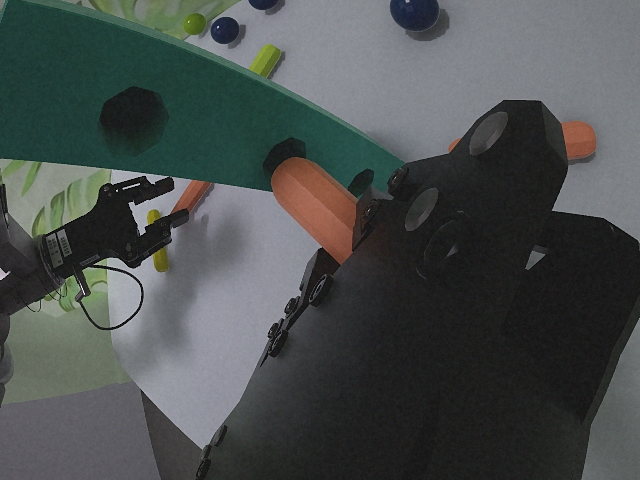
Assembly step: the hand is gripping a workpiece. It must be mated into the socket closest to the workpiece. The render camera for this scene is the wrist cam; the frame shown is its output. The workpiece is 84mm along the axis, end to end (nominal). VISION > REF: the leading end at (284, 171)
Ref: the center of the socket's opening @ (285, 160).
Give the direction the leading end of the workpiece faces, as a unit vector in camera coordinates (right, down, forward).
[-0.69, -0.67, 0.26]

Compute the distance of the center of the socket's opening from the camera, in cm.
12.2 cm

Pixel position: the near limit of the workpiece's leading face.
(277, 164)

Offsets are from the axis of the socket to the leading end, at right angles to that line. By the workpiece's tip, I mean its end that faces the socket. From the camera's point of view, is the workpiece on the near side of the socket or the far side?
The near side.

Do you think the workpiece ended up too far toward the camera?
Yes

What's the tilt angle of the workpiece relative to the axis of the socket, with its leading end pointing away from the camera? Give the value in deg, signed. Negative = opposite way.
-11

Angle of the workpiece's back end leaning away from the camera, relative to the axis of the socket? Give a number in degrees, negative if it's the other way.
11

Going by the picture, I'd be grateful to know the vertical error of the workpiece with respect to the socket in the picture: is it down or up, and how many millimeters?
Down, 3 mm

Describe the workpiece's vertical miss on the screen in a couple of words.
Too far down

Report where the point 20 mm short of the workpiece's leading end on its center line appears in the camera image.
(322, 206)

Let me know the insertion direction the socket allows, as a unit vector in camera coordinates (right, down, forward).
[-0.61, -0.65, 0.45]

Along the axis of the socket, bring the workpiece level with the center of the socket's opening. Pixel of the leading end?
(275, 162)

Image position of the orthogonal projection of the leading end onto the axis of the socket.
(295, 170)

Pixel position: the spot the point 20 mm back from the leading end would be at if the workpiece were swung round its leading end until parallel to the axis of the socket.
(317, 203)

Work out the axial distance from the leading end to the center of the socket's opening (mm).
7

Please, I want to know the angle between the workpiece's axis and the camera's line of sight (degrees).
61

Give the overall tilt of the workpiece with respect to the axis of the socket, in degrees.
11
